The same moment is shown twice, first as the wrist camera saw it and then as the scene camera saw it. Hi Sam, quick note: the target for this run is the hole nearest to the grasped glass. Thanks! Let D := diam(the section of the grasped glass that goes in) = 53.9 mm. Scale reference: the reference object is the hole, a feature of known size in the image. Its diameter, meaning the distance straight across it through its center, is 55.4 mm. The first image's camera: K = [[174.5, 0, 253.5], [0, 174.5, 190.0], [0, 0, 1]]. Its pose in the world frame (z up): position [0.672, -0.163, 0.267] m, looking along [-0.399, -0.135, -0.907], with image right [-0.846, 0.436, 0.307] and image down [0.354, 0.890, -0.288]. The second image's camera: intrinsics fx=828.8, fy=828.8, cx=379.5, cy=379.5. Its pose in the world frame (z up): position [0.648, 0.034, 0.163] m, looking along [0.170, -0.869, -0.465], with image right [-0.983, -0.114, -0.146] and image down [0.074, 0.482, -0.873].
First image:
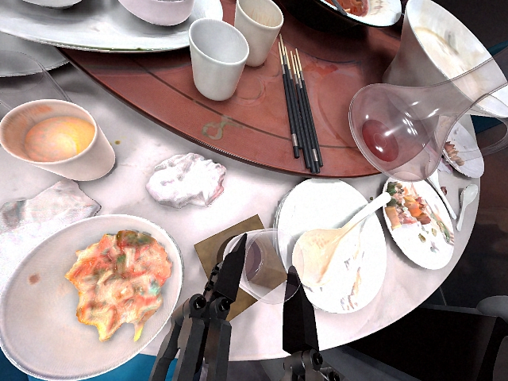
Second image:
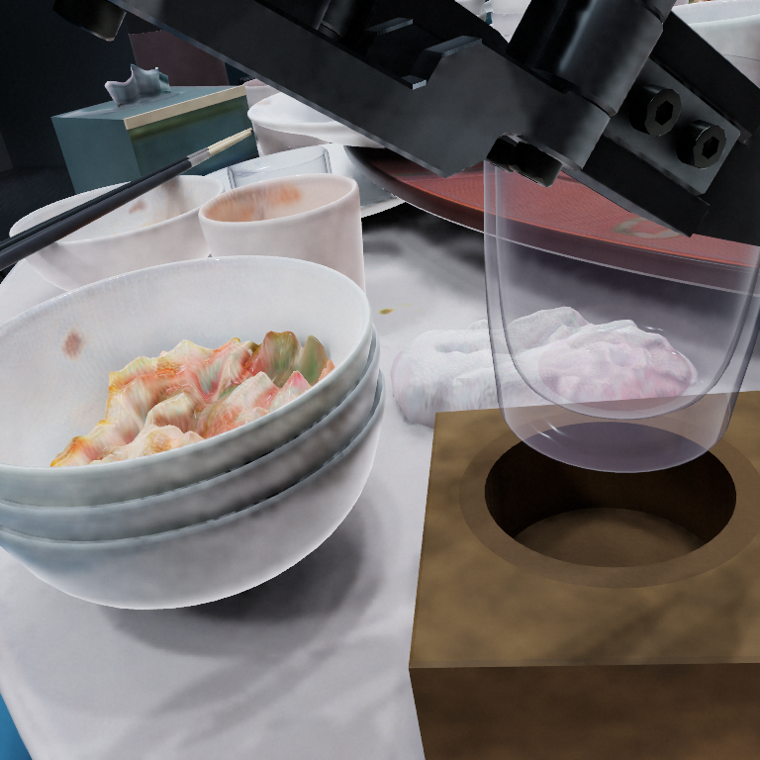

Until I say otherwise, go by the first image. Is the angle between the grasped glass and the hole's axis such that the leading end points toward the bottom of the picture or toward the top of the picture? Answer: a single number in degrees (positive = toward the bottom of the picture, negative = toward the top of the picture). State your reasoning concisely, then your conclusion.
Leading end at (244, 257)
50 mm back along its center line: (264, 261)
If it were straight, that would be at (259, 260)
The difference has a component of 1.5 px toward the bottom of the picture
At about 1.25 px/mm, that's 1.5 / 1.25 = 1.2 mm
Its tail end leans asin(1.2 / 50) = 1° that way, so its leading end points toward the top of the picture
So: -1

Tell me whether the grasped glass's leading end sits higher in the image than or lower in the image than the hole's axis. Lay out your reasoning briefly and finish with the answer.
Leading end at (244, 257), hole at (239, 258)
Gap along the axis ≈ 20.0 mm
Pushed straight in, it lands at (240, 256)
Its miss has a component of 2.3 px toward the top of the picture
Scale that way ≈ 0.88 px/mm
Offset = 2.3 / 0.88 = 2.6 mm
So: higher

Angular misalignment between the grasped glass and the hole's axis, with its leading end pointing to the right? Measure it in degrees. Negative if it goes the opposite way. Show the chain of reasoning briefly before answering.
Leading end at (244, 257)
50 mm back along its center line: (264, 261)
If it were straight, that would be at (259, 260)
The difference has a component of 5.5 px to the right
At about 1.09 px/mm, that's 5.5 / 1.09 = 5.0 mm
Its tail end leans asin(5.0 / 50) = 6° that way, so its leading end points to the left
So: -6

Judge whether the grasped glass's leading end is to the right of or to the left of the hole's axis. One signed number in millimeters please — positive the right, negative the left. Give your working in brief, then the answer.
Leading end at (244, 257), hole at (239, 258)
Gap along the axis ≈ 20.0 mm
Pushed straight in, it lands at (240, 256)
Its miss has a component of 0.4 px to the right
Scale that way ≈ 0.8 px/mm
Offset = 0.4 / 0.8 = 0.5 mm
So: 0.5
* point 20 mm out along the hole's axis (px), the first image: (243, 259)
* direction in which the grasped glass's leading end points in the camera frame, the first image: [-0.40, 0.25, 0.88]
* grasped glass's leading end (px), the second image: (609, 405)
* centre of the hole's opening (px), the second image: (605, 485)
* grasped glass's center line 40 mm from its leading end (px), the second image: (624, 236)
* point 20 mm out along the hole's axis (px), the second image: (603, 411)
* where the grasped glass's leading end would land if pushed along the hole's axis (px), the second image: (611, 479)

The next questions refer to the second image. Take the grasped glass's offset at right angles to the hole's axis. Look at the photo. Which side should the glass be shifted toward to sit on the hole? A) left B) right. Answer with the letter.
A

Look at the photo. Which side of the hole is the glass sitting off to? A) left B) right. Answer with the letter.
B
